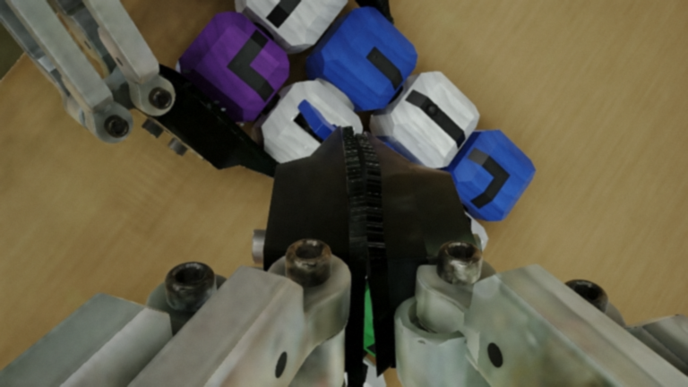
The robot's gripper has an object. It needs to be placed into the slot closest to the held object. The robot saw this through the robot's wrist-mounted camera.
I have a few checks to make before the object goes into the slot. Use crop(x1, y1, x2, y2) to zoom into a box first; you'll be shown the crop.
crop(190, 60, 360, 230)
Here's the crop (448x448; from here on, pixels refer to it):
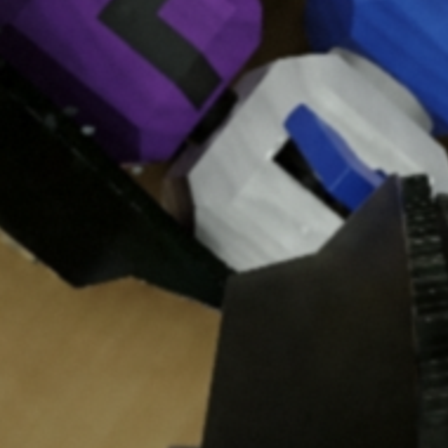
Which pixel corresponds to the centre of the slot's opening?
(334, 191)
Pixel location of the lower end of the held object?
(343, 153)
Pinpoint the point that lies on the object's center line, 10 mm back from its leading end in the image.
(368, 186)
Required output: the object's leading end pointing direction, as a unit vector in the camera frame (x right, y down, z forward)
[-0.27, -0.42, 0.86]
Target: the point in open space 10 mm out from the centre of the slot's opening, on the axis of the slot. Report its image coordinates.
(358, 190)
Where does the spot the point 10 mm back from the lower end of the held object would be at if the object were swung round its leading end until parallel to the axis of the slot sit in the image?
(374, 149)
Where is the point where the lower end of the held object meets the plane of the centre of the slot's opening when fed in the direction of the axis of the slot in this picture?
(268, 163)
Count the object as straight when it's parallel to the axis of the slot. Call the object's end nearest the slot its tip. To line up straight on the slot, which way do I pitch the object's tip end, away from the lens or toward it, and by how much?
Toward the lens, 4°
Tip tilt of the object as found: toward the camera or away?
As found, the tip is tilted 4° away from the camera.
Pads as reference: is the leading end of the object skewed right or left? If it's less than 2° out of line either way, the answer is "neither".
Left
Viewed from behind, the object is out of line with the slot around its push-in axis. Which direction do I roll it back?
Clockwise
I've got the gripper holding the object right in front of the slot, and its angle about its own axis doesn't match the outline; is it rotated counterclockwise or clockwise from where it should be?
It's rotated 2° counterclockwise from where it should be.
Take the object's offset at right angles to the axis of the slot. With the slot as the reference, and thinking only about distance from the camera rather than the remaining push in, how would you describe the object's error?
Closer to the camera than the target
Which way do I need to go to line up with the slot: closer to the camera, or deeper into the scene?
Deeper into the scene.
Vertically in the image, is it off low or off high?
High
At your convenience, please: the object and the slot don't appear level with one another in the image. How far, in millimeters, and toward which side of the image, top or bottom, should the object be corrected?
Toward the bottom, 4.1 mm
